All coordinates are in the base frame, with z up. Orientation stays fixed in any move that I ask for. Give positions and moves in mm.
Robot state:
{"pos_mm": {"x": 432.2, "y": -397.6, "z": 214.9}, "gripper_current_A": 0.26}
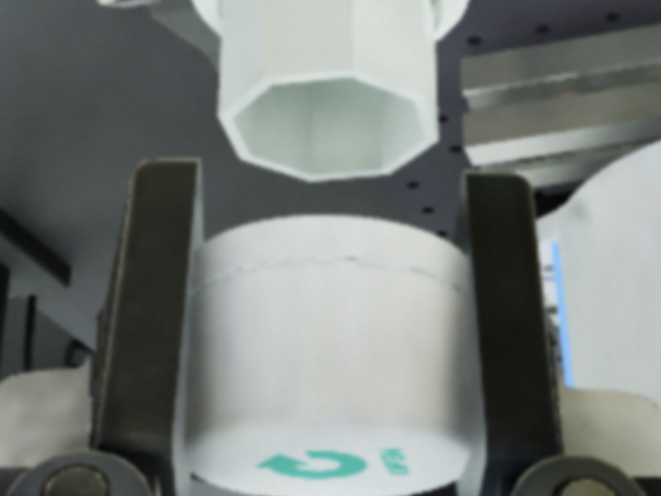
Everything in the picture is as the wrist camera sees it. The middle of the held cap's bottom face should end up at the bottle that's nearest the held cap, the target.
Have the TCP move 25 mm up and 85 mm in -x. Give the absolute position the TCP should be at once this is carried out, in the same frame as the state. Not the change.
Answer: {"x": 347.2, "y": -397.6, "z": 239.9}

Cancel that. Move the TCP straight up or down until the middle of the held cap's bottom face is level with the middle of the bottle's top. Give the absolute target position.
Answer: {"x": 432.2, "y": -397.6, "z": 196.1}
